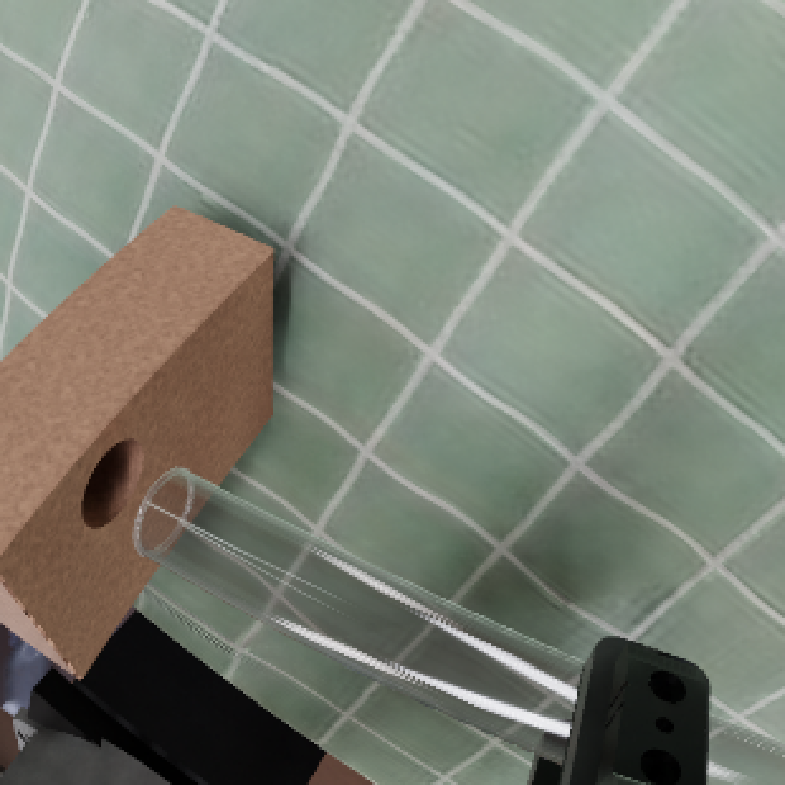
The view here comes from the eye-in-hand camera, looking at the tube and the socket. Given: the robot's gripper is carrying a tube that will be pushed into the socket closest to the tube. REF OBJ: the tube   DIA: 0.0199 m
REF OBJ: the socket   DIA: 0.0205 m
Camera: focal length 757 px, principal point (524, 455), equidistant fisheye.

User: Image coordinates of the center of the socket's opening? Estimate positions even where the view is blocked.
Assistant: (113, 484)
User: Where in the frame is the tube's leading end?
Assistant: (162, 511)
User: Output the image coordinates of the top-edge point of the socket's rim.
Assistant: (137, 441)
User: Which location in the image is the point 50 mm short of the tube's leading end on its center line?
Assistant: (377, 624)
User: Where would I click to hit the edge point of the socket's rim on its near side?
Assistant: (92, 471)
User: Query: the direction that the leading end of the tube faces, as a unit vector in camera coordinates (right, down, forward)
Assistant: [-0.91, -0.40, 0.08]
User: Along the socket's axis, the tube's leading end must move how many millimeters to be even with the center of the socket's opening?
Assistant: 12.2 mm
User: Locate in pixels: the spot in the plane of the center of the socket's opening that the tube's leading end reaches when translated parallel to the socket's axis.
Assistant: (117, 483)
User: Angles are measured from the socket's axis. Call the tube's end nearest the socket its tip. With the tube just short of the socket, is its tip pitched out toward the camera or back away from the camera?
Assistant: Back away from the camera
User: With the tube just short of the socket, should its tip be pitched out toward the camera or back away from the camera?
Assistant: Out toward the camera
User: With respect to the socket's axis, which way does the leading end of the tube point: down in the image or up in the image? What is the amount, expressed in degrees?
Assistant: Down, 1.0°
